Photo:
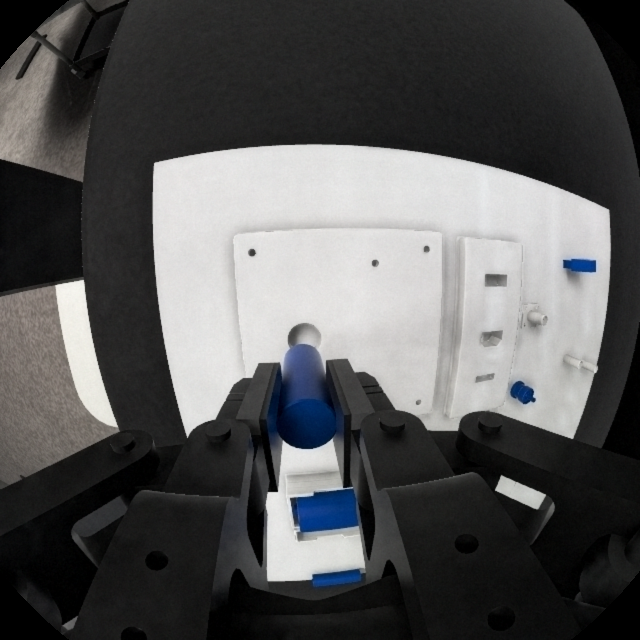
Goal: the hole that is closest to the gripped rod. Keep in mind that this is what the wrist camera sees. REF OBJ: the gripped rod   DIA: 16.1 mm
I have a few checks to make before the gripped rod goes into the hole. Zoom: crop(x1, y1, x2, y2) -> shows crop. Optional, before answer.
crop(220, 280, 390, 450)
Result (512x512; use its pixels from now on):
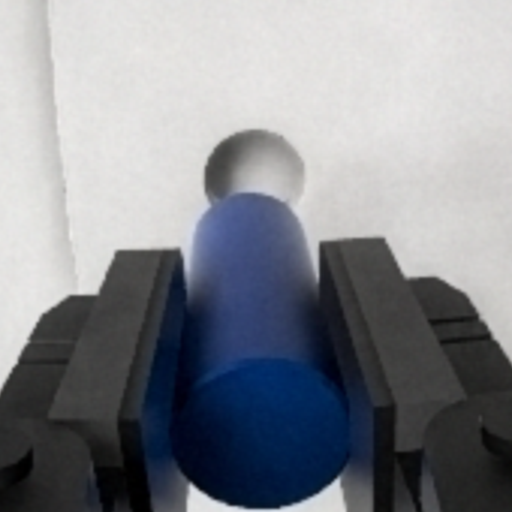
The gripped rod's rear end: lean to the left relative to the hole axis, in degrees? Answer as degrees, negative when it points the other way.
+1
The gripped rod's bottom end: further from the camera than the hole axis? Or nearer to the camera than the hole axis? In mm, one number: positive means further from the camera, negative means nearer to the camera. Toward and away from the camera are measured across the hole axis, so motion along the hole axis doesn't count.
+1
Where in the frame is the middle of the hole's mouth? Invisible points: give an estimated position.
(255, 179)
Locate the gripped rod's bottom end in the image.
(249, 246)
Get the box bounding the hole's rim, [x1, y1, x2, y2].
[204, 130, 305, 226]
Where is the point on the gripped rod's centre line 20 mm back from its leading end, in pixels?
(253, 304)
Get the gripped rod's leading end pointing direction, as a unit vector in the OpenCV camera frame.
[-0.08, -0.20, 0.98]
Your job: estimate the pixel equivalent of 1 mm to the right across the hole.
5.9
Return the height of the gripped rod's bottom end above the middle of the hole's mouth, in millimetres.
27
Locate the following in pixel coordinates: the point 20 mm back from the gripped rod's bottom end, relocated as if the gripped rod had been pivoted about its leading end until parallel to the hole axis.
(257, 307)
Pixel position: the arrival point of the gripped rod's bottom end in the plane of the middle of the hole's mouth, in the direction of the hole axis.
(242, 190)
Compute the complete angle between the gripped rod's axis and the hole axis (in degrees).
2
